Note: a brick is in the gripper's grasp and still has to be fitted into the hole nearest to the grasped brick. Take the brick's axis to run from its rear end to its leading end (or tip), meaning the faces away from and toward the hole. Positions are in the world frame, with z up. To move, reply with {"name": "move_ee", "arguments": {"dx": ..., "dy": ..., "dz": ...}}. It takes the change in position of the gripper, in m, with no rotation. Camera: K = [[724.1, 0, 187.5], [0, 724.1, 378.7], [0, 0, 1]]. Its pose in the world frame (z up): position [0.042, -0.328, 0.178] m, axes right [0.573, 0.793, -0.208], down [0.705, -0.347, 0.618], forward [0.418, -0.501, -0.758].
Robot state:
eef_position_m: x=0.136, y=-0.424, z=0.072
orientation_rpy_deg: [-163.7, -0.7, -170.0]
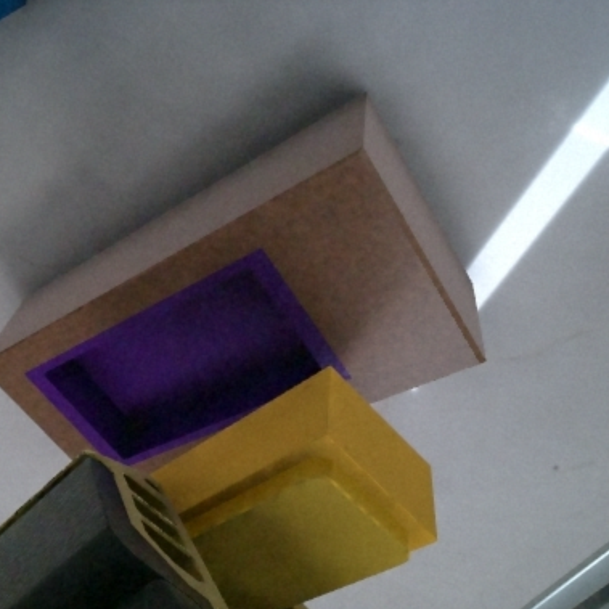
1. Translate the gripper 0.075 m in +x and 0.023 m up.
{"name": "move_ee", "arguments": {"dx": 0.075, "dy": 0.000, "dz": 0.023}}
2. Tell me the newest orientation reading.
[-163.7, -0.7, -170.0]
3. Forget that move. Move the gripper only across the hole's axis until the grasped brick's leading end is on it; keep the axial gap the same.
{"name": "move_ee", "arguments": {"dx": -0.014, "dy": -0.022, "dz": 0.000}}
